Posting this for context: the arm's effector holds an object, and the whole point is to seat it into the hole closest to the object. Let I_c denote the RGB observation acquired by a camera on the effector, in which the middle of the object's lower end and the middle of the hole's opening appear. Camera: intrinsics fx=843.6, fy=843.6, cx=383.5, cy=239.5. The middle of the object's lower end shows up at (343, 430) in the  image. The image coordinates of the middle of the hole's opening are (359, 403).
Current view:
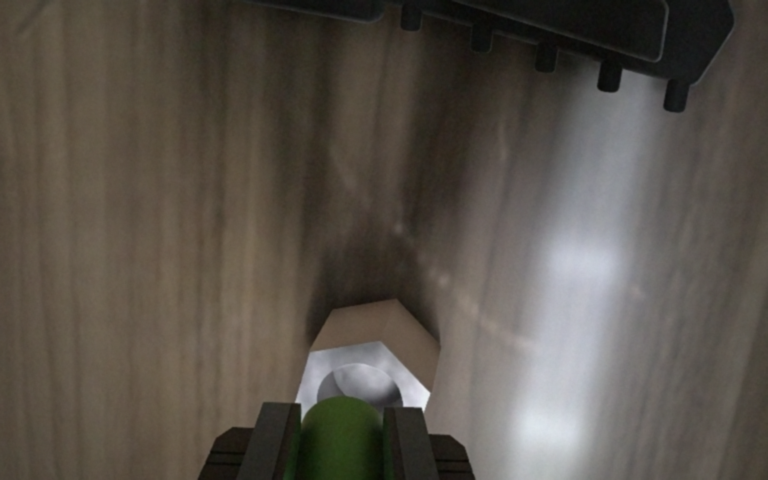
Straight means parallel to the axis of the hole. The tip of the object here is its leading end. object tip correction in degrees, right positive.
11
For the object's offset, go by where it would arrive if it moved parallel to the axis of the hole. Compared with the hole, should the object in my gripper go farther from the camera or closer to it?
It should go farther from the camera.
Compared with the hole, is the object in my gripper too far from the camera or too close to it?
It's too close to the camera.
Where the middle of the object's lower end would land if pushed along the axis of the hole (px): (361, 381)
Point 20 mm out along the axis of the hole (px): (341, 452)
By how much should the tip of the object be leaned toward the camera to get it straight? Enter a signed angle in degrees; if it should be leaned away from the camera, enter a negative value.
-4°
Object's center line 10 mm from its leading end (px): (341, 464)
